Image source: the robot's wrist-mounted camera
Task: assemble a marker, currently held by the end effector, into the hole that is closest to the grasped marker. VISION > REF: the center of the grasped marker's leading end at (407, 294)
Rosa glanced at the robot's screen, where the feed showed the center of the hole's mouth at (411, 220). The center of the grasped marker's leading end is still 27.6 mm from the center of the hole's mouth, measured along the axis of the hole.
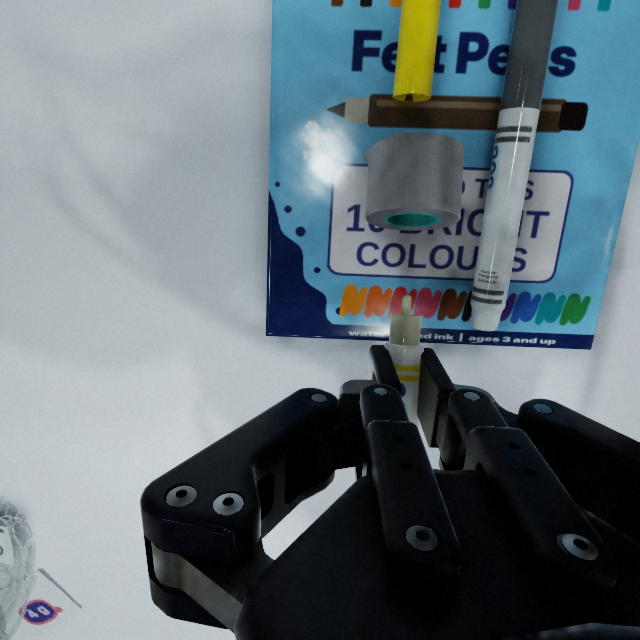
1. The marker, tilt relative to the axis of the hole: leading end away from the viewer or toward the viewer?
Toward
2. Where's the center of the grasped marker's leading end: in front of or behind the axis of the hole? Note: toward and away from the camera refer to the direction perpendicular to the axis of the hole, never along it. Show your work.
Leading end at (407, 294), hole at (411, 220)
Gap along the axis ≈ 27.6 mm
Pushed straight in, it lands at (411, 222)
Its miss has a component of 2.2 px away from the viewer
Scale that way ≈ 0.65 px/mm
Offset = 2.2 / 0.65 = 3.4 mm
=> Behind
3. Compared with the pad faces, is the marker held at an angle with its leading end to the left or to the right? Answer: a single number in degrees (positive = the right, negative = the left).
0
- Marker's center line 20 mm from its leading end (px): (403, 346)
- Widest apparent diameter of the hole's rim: 49 px
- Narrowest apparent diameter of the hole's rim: 12 px
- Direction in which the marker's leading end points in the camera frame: [0.05, -1.00, -0.06]
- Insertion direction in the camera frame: [0.06, -1.00, 0.01]
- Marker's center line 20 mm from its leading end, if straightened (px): (404, 346)
